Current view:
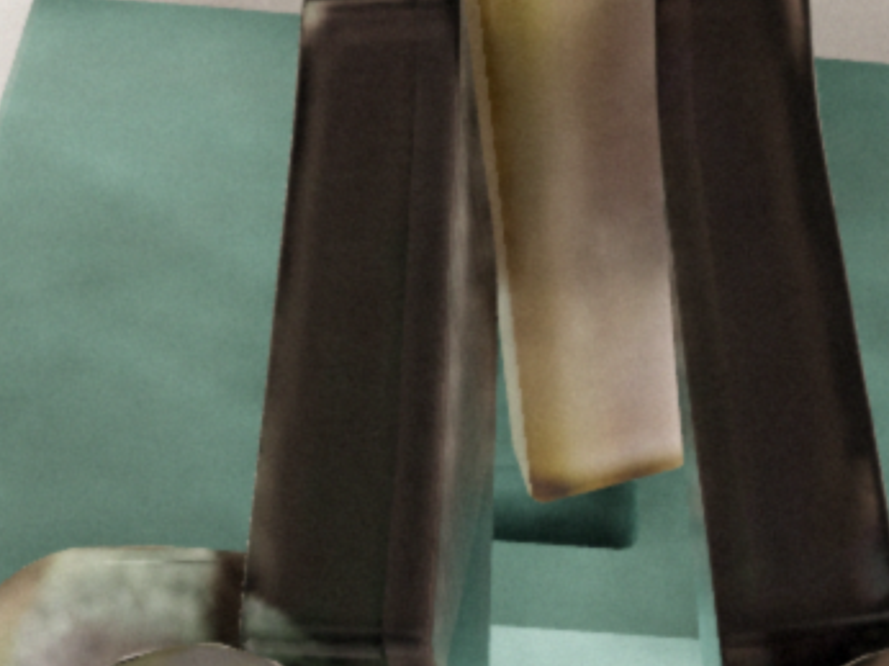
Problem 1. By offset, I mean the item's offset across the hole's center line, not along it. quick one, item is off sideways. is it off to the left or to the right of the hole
to the right
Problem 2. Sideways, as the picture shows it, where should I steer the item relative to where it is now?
Further left
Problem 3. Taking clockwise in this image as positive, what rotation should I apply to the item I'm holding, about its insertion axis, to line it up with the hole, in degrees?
+17°
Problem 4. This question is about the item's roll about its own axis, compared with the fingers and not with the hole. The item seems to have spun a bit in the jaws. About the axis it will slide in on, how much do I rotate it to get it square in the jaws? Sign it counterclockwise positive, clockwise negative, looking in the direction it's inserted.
-15°
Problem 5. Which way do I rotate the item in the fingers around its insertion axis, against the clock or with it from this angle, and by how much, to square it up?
With the clock, 15°
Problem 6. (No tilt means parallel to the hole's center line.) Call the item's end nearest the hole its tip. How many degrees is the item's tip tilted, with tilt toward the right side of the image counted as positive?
6°
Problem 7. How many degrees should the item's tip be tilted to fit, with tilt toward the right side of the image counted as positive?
-6°
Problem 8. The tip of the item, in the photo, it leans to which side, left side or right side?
right
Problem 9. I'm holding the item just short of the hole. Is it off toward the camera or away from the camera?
It's off toward the camera.
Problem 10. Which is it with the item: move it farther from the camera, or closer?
Move it farther from the camera, 2.6 mm.
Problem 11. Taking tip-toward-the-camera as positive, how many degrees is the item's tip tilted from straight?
-14 degrees
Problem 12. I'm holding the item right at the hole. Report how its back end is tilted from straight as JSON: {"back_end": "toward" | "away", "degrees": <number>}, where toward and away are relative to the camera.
{"back_end": "toward", "degrees": 14}
